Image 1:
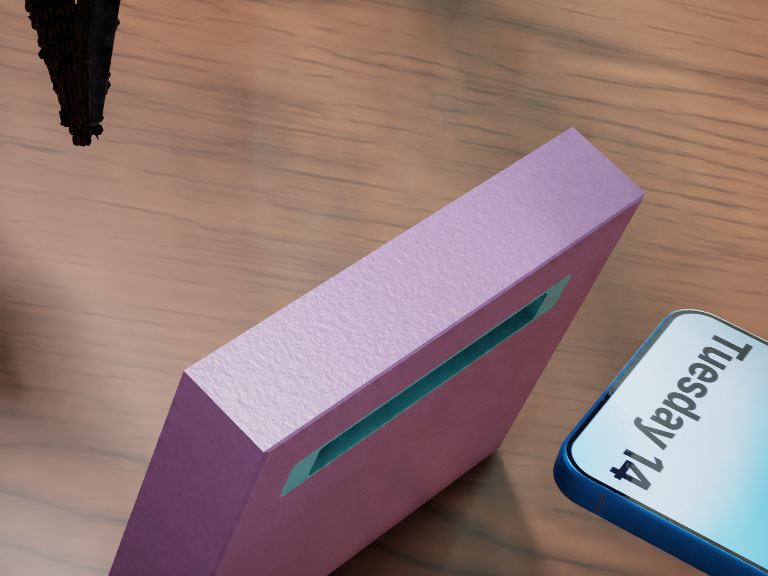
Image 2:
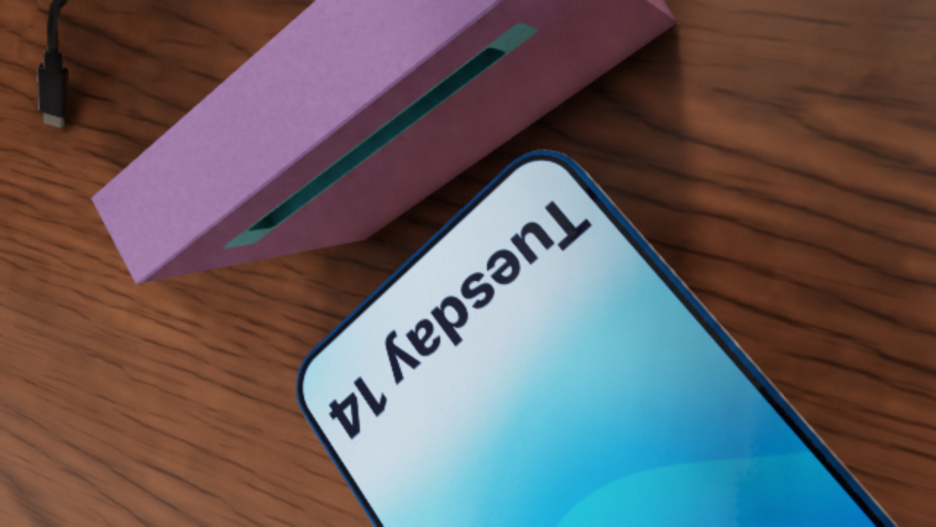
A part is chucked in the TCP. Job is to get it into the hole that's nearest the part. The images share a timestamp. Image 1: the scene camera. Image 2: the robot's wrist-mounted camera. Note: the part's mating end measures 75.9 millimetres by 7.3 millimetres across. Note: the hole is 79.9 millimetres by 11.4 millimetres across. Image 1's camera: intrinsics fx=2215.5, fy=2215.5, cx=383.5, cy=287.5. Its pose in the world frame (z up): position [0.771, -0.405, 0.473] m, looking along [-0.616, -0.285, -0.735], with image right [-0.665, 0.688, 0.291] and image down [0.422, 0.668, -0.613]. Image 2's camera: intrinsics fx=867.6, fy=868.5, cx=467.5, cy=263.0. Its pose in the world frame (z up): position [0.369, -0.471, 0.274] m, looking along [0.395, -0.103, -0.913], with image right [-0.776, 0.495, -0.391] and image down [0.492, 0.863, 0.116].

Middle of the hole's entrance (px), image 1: (433, 380)
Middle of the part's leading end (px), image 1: (612, 385)
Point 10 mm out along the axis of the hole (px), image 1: (463, 409)
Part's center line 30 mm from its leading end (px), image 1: (735, 448)
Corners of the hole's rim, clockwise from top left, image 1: (320, 448), (549, 290), (533, 318), (307, 477)
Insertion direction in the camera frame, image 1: [-0.69, -0.67, 0.28]
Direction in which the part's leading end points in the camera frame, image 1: [-0.85, -0.44, 0.27]
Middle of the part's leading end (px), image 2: (413, 260)
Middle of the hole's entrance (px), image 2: (369, 146)
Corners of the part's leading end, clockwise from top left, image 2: (293, 362), (527, 144), (539, 153), (313, 363)
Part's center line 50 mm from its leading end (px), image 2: (563, 463)
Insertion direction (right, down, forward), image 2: [-0.49, -0.86, 0.10]
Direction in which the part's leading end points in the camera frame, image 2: [-0.57, -0.74, 0.34]
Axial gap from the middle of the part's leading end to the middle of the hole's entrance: 34.0 mm
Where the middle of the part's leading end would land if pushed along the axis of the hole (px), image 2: (333, 118)
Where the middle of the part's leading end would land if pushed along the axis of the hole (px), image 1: (503, 281)
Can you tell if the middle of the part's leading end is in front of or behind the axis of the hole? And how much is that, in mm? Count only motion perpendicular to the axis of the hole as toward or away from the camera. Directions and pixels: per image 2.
In front, 31.5 mm
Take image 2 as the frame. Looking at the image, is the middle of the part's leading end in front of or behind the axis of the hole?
In front
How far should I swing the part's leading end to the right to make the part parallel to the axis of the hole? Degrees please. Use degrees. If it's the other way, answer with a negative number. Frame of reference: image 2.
6.7
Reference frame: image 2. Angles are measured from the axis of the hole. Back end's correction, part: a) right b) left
b
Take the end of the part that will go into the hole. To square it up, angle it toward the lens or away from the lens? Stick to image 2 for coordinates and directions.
Toward the lens
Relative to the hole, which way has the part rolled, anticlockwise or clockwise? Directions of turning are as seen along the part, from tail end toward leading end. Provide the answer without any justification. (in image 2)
Clockwise
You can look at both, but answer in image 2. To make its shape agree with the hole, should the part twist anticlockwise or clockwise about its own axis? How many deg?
Anticlockwise, 8.8°
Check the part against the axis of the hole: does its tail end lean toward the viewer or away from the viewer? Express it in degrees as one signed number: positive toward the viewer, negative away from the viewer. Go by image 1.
-0.4
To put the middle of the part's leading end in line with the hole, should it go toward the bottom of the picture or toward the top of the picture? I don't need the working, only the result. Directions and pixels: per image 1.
Down
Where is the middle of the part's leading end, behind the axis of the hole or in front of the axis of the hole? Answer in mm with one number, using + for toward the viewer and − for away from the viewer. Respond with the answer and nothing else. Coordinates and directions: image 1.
16.3
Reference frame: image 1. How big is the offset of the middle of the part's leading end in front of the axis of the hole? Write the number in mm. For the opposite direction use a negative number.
16.3
